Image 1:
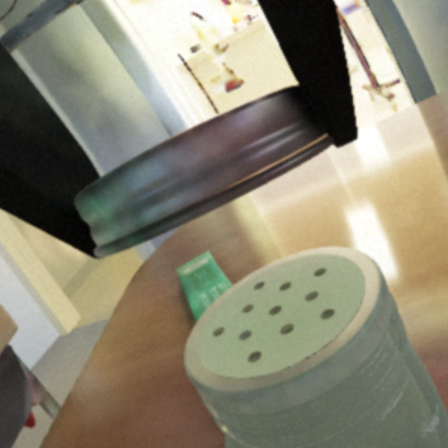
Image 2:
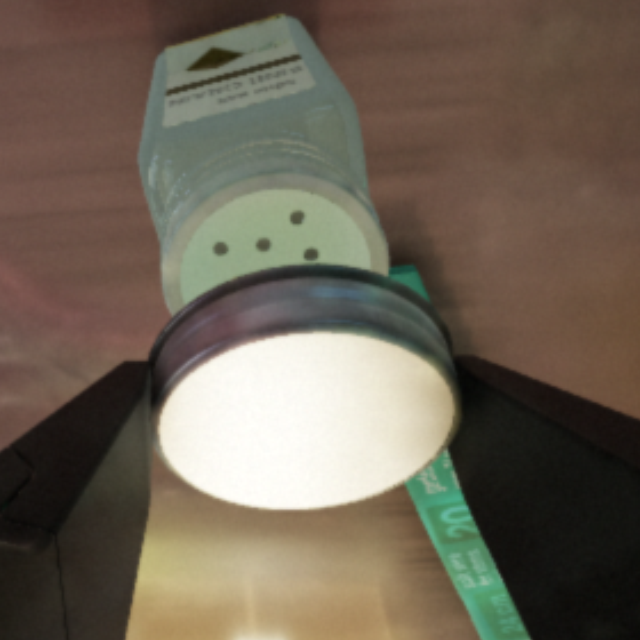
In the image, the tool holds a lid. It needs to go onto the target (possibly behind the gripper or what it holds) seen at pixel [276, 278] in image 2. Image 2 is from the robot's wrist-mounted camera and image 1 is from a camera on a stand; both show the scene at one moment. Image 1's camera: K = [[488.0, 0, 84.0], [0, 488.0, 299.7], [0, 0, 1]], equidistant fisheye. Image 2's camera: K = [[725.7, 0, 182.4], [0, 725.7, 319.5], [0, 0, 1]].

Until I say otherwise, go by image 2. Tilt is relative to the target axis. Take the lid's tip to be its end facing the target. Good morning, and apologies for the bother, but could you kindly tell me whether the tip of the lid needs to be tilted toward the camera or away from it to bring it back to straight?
Away
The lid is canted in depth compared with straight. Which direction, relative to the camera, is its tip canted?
Toward the camera
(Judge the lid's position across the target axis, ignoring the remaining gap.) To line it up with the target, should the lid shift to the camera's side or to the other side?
the camera's side
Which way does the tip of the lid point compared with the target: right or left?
Right
